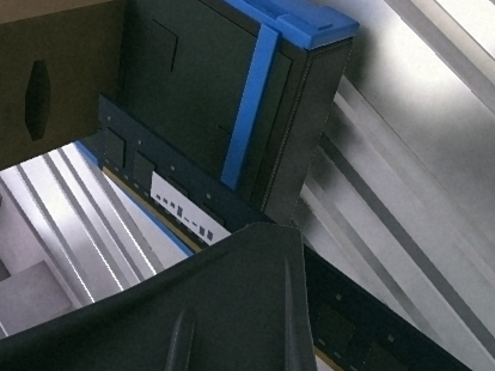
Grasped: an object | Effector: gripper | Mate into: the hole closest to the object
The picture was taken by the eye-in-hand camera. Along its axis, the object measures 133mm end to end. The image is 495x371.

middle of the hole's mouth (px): x=37, y=102
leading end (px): x=99, y=130
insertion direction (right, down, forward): [-0.72, -0.52, 0.45]
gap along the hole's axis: 27.6 mm
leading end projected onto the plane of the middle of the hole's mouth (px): x=54, y=85
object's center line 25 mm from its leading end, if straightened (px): x=146, y=177
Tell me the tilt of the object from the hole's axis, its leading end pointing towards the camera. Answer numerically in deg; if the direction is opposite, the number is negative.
-2
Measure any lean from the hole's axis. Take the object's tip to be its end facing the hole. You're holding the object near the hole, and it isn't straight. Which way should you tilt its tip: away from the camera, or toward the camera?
toward
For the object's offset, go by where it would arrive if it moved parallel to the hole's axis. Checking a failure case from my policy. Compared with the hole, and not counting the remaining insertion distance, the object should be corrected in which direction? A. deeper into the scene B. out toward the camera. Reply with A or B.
A
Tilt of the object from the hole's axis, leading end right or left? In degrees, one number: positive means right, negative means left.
-5
